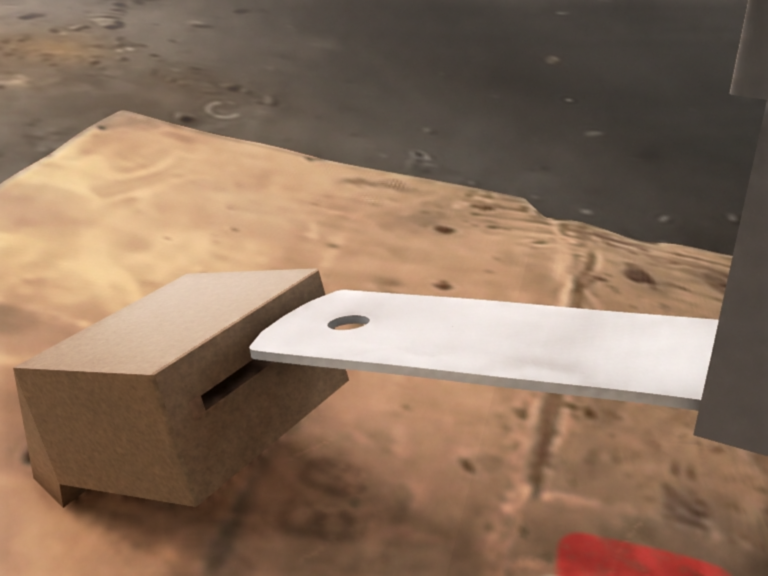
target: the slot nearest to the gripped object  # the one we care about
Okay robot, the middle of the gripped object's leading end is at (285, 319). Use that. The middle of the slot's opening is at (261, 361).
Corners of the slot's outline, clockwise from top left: (200, 395), (310, 319), (314, 332), (205, 410)
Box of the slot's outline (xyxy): [200, 319, 314, 410]
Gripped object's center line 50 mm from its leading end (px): (523, 343)
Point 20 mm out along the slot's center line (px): (342, 364)
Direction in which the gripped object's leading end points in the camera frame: [-0.87, -0.06, 0.49]
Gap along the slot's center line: 3 mm
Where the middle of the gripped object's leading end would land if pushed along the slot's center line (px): (273, 319)
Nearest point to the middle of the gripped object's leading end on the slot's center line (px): (274, 362)
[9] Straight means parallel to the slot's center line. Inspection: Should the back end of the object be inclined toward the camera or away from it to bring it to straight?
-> The back end should be inclined 5.8° toward the camera.
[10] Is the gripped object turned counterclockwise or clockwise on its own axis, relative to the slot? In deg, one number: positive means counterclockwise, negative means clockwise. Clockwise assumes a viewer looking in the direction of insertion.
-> -3.4
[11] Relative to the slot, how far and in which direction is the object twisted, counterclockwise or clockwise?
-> It's twisted 3.4° clockwise.
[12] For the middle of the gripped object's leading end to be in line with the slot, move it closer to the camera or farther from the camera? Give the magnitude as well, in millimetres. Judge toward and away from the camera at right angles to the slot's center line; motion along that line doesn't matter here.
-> Closer, 3 mm
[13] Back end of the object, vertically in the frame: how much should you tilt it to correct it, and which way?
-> 4.4°, up
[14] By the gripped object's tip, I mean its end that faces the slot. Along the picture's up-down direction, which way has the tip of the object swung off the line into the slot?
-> Upward
